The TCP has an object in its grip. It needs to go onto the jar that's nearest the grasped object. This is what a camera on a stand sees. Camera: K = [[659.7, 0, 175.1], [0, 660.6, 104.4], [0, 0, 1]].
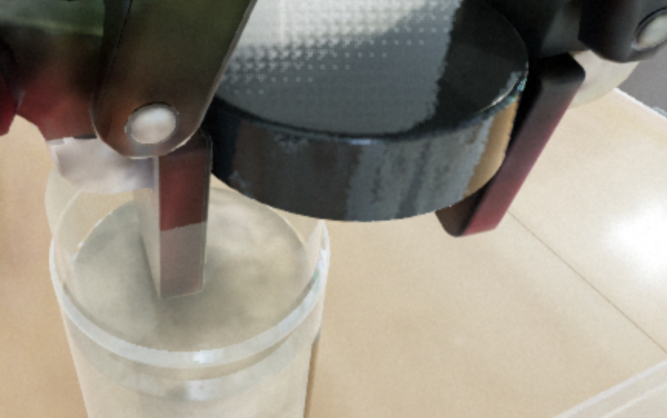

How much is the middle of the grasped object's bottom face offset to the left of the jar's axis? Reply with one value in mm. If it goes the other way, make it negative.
-21.2
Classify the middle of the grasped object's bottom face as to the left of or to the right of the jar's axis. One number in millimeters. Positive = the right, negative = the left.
21.2
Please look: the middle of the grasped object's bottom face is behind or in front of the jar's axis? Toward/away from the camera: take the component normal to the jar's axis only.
behind
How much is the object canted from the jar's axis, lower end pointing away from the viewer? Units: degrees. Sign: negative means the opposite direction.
-2
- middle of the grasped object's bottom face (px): (336, 110)
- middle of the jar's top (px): (184, 176)
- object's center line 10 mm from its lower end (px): (341, 49)
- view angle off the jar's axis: 46°
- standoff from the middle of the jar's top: 5.5 mm
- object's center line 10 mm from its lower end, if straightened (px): (342, 51)
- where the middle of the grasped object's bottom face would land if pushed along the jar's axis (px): (333, 139)
